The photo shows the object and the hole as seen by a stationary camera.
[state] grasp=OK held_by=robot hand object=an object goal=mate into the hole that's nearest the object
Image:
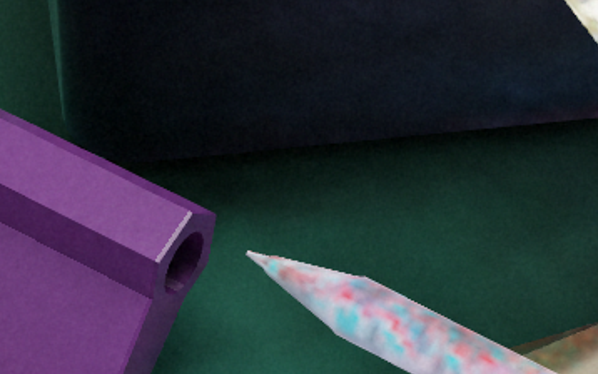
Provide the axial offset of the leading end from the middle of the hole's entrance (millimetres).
8 mm
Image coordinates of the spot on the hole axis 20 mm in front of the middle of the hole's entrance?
(310, 326)
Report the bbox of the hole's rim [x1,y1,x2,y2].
[164, 231, 203, 294]
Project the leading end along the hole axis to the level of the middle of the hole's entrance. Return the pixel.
(197, 228)
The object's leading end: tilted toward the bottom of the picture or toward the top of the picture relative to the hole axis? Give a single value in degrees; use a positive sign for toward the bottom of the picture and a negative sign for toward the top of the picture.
-1
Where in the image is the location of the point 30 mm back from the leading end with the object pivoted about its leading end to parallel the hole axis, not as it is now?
(445, 350)
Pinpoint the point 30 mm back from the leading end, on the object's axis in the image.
(444, 352)
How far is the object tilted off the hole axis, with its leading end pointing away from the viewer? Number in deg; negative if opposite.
0
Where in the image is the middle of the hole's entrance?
(184, 263)
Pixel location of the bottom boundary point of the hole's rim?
(168, 294)
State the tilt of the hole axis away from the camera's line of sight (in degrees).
69°
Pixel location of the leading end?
(247, 252)
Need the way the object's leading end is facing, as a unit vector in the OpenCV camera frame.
[-0.85, -0.43, 0.32]
